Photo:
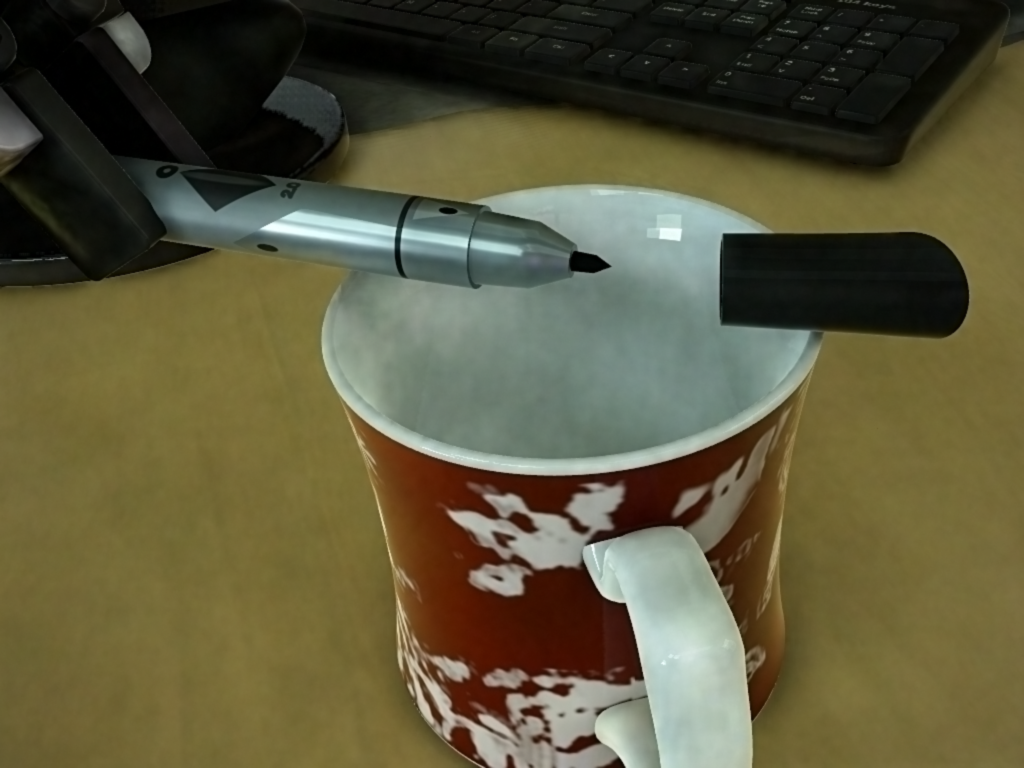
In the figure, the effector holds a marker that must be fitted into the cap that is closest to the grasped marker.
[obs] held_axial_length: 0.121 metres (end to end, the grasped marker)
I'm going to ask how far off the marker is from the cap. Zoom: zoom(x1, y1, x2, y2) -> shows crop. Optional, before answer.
zoom(420, 110, 740, 430)
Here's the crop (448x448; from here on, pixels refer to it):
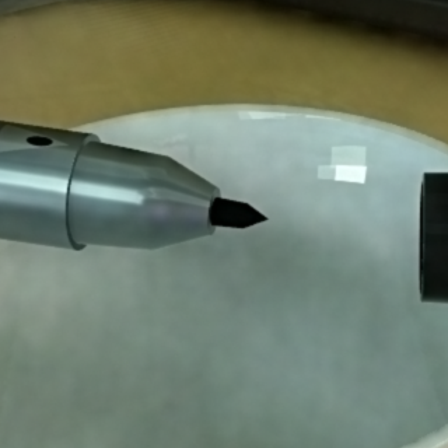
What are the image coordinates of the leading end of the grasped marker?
(268, 219)
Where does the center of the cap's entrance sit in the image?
(422, 238)
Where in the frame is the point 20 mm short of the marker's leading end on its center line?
(116, 196)
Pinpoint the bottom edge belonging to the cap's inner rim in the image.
(420, 295)
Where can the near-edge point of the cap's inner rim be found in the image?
(423, 238)
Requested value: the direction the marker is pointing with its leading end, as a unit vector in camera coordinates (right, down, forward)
[0.95, 0.17, -0.27]
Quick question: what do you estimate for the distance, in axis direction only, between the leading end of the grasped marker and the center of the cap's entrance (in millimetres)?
19
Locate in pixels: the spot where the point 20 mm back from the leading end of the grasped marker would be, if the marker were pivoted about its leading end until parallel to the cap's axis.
(110, 219)
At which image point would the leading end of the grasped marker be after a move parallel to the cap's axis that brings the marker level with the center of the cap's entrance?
(422, 219)
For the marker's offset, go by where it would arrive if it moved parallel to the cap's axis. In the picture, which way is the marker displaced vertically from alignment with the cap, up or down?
Up
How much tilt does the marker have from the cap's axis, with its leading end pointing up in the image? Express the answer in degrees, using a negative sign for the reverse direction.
-8.2
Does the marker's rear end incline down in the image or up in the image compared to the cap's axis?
Up
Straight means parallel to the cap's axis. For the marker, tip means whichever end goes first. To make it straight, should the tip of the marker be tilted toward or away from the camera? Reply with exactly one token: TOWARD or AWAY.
AWAY
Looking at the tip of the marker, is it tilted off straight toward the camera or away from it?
Toward
